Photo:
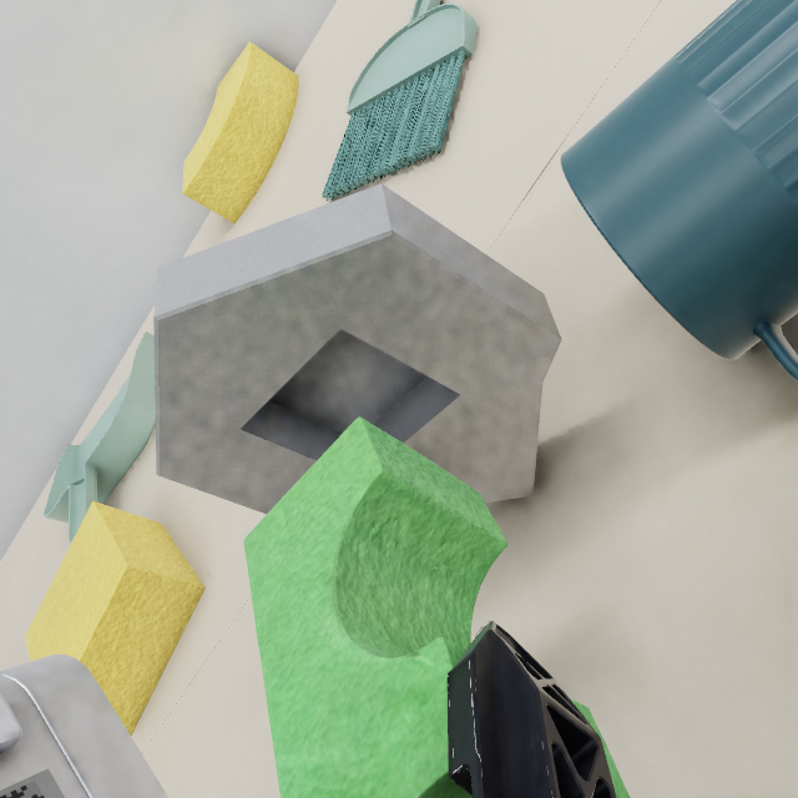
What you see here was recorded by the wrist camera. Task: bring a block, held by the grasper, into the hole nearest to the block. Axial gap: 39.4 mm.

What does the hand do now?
Tilt the block's back end 7° to the left and 12° further from the camera, pivoting on its leading end. Roll it 4° anticlockwise, as seen from its back end. Then guide it straight in.

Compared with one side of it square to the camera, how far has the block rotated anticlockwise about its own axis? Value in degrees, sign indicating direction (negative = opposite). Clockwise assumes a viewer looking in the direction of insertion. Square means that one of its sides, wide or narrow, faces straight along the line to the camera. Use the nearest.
35
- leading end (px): [364, 513]
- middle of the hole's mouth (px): [351, 411]
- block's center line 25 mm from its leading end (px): [385, 576]
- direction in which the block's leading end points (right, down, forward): [-0.25, -0.55, 0.80]
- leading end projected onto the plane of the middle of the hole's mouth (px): [351, 412]
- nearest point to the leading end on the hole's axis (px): [364, 512]
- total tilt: 14°
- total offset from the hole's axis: 0.3 mm
